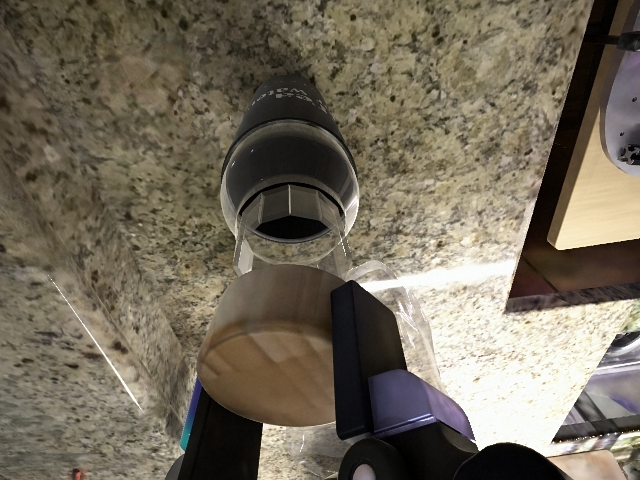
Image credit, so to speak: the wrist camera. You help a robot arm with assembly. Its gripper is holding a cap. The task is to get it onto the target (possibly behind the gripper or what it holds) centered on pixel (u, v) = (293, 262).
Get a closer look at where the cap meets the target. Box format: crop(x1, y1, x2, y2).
crop(130, 150, 460, 480)
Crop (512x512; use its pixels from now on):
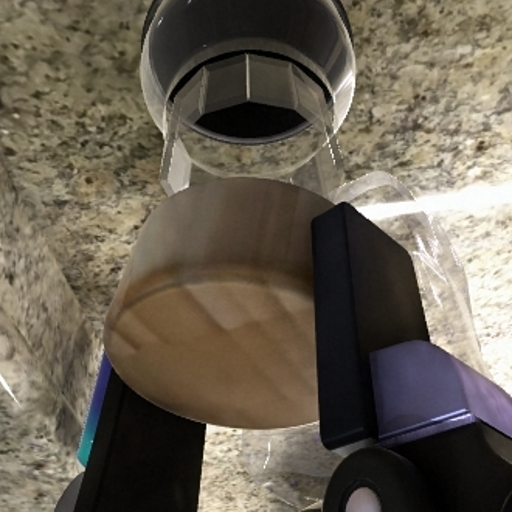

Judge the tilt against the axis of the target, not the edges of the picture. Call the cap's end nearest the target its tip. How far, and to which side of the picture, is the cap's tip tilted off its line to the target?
8.2° to the right

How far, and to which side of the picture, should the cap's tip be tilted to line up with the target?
8.2° to the left

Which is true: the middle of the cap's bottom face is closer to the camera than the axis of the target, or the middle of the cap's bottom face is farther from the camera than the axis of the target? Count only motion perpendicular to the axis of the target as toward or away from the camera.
Farther

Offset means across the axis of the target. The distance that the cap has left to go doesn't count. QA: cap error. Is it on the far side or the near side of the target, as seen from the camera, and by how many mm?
Far side, 9.2 mm

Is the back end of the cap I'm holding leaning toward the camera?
No.

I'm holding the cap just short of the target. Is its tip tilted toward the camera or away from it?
Toward the camera.

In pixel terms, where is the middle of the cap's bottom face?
(255, 264)

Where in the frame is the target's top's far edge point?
(255, 241)

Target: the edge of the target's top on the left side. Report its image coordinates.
(159, 178)

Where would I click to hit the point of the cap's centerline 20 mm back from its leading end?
(242, 350)

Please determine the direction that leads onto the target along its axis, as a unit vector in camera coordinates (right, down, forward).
[-0.09, -0.55, 0.83]

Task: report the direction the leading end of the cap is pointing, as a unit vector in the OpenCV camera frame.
[0.06, -0.58, 0.81]

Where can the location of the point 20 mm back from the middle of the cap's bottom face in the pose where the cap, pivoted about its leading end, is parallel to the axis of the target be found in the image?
(258, 348)
